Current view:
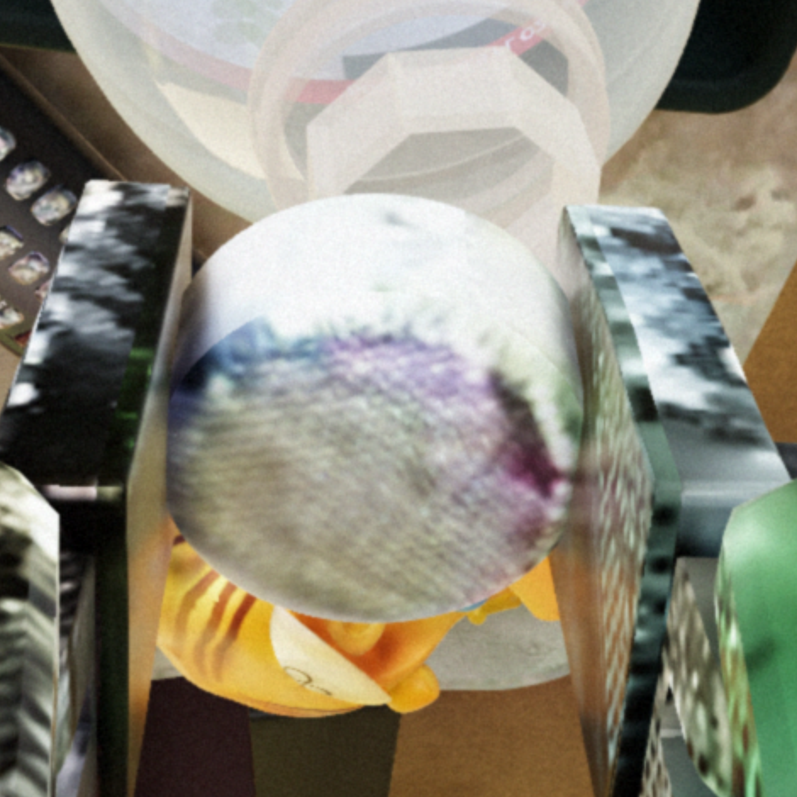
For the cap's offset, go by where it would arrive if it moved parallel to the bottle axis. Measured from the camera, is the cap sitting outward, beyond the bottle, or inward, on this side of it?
Inward

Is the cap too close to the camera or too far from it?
Too close

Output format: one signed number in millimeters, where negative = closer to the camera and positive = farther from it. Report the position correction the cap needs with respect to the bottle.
1.6

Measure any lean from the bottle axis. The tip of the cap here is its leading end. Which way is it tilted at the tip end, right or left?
right

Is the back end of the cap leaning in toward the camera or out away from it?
toward

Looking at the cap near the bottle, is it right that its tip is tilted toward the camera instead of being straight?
No

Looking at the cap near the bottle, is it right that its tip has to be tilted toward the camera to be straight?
Yes

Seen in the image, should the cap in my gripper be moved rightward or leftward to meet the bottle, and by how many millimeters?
Rightward, 7.5 mm
